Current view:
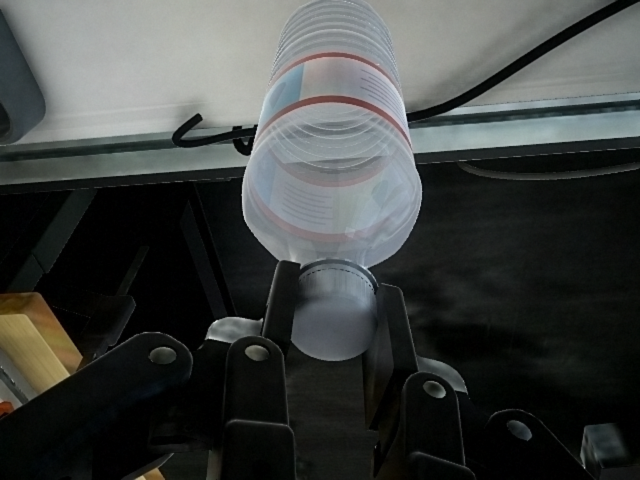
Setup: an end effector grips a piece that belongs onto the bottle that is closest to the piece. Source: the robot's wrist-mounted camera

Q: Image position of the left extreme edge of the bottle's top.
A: x=292, y=263
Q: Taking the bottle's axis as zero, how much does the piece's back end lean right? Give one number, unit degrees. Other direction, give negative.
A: -1
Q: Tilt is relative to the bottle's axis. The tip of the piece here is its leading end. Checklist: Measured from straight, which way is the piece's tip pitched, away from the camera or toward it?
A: The tip is pitched 7° away from the camera.
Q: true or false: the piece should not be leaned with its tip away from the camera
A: true
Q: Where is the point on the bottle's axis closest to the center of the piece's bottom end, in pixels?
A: x=328, y=292
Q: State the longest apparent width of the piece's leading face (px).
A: 91
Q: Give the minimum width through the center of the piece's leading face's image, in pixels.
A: 70
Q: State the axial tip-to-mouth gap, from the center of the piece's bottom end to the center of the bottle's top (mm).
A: 12.1
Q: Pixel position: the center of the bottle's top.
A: x=329, y=264
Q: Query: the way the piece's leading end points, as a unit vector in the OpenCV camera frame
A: [0.05, -0.56, 0.83]
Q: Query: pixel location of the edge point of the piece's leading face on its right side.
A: x=378, y=294
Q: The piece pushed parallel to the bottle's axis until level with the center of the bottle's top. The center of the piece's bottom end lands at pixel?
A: x=334, y=265
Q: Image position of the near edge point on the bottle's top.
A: x=329, y=236
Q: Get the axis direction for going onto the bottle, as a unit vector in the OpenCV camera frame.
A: [0.03, -0.66, 0.75]
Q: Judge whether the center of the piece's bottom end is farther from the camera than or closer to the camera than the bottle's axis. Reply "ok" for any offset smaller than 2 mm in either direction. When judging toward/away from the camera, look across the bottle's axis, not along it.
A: ok
